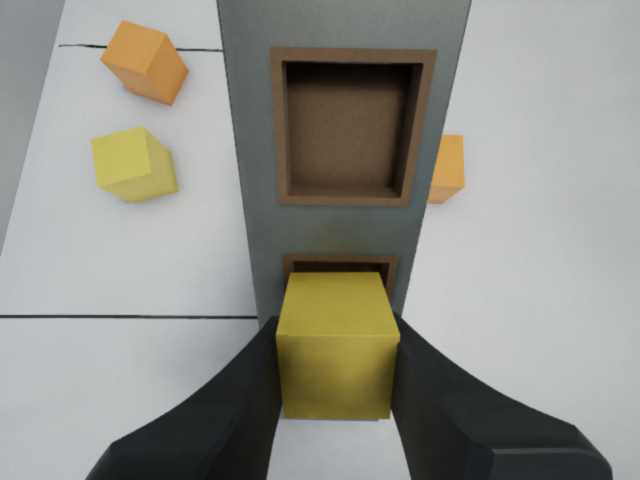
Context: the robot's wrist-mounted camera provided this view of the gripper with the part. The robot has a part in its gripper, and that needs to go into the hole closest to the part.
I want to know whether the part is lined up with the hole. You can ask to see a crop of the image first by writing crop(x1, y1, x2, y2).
crop(230, 220, 420, 410)
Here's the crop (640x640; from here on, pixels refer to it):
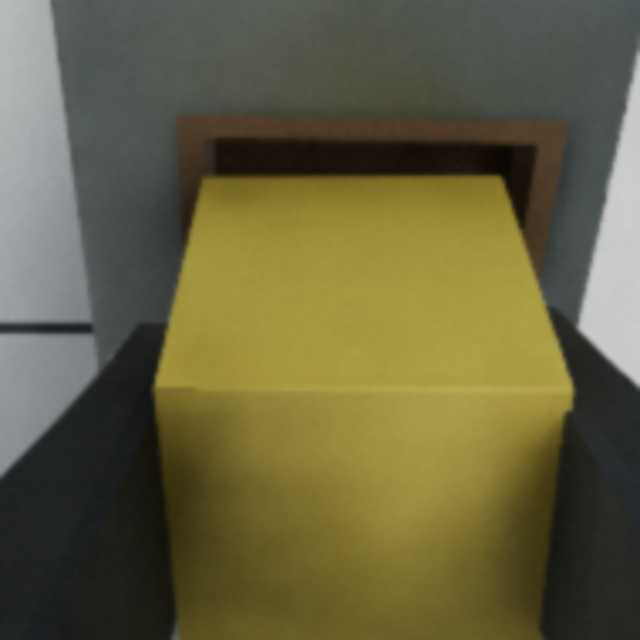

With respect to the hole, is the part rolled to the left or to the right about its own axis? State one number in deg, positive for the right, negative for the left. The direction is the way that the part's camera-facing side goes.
-2

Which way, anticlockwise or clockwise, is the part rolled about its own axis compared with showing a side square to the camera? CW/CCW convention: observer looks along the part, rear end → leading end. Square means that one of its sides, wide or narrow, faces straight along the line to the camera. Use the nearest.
Clockwise

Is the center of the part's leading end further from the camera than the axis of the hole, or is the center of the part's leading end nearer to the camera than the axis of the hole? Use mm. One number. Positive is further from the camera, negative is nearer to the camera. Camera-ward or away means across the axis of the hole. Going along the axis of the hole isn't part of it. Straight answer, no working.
2.1

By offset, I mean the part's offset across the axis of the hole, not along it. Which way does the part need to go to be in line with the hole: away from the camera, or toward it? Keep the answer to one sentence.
It needs to go toward the camera.

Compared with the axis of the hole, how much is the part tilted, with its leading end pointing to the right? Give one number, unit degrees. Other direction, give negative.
0

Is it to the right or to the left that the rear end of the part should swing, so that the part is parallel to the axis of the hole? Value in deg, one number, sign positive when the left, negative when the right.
0

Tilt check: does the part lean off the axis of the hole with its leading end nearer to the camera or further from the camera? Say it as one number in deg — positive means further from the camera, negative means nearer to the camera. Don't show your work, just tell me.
6

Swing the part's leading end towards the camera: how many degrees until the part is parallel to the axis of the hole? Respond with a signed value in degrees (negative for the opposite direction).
6

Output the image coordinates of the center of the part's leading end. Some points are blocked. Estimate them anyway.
[350, 299]

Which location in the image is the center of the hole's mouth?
[362, 269]

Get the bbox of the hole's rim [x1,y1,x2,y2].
[203, 137, 538, 380]

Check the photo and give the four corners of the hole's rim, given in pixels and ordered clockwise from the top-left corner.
[203, 137], [538, 144], [497, 380], [213, 374]

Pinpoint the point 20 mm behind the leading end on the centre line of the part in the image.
[355, 401]

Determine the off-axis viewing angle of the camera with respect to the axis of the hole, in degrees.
42

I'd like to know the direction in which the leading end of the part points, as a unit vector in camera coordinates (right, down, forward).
[0.02, -0.40, 0.92]

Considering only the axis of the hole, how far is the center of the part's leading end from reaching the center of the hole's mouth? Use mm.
3.7 mm

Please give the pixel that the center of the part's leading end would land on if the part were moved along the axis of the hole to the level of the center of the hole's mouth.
[350, 280]

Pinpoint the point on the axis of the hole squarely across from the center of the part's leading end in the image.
[363, 287]
